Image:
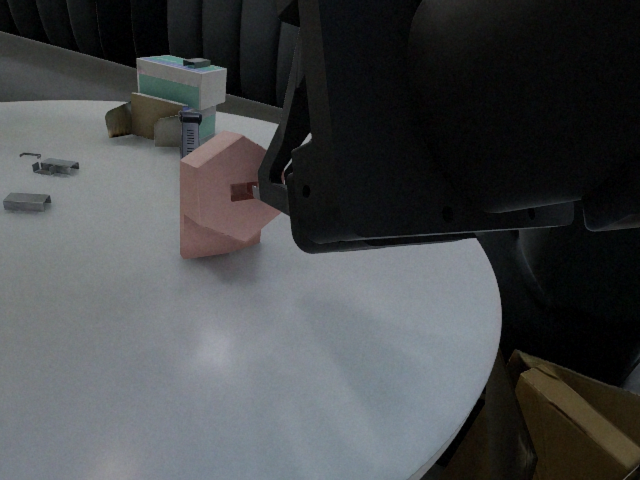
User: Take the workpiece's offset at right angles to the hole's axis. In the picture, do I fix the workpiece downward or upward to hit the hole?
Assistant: Fix it downward in the picture.
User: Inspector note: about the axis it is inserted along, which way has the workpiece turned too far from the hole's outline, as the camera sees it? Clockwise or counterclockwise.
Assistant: counterclockwise
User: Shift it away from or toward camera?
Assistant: Away
